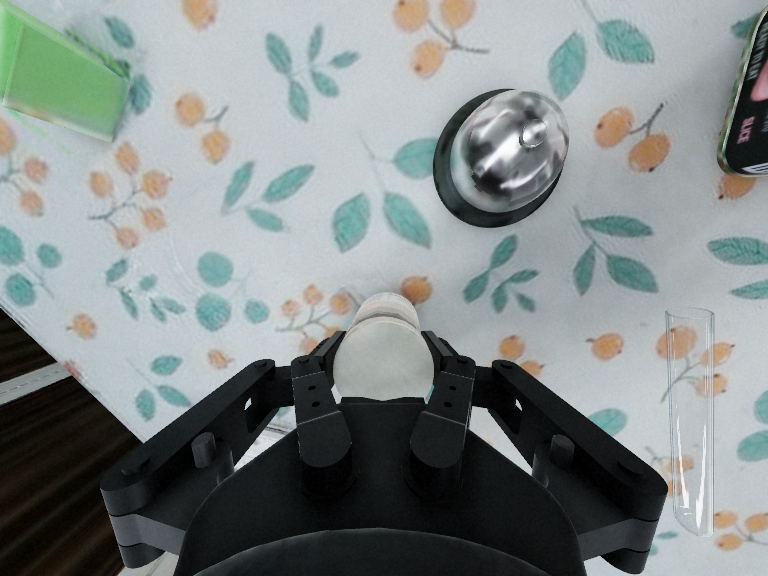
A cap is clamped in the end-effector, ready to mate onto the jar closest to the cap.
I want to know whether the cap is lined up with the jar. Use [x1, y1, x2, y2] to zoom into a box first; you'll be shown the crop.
[340, 280, 490, 430]
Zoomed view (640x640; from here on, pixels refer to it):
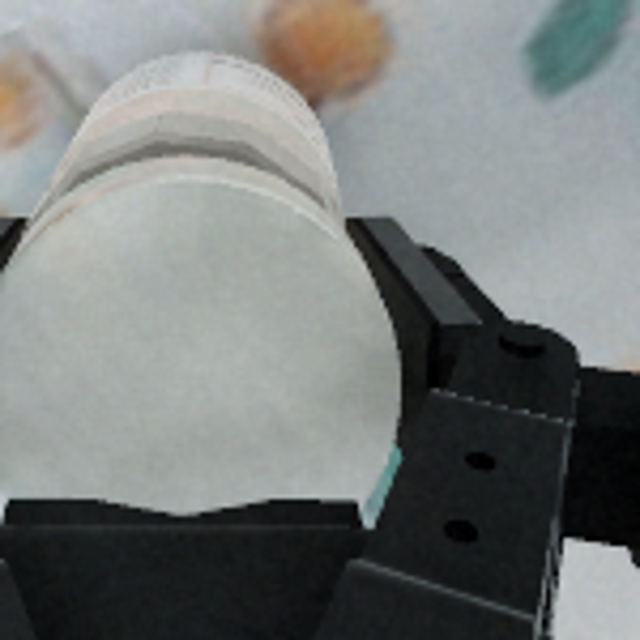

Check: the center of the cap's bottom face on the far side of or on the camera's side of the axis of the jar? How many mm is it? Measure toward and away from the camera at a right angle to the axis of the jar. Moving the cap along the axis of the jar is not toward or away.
Far side, 5.9 mm

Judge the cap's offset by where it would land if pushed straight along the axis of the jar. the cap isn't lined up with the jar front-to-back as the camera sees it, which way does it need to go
forward, toward the camera

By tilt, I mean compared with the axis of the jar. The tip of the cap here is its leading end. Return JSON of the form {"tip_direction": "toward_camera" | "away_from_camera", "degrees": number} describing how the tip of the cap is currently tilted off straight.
{"tip_direction": "away_from_camera", "degrees": 8.0}

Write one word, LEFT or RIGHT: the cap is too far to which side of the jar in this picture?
RIGHT

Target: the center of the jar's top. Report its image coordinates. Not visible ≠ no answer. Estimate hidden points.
[182, 295]

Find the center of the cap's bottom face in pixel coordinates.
[186, 351]

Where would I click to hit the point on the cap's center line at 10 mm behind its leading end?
[185, 383]

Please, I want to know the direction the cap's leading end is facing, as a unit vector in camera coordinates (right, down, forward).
[0.01, -0.08, 1.00]

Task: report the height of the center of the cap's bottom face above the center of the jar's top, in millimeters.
4.2 mm

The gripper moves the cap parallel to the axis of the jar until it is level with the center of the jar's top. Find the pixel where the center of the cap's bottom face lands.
[188, 335]

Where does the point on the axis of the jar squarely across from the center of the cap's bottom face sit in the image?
[180, 310]

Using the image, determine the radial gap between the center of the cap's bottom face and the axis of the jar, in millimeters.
6.2 mm
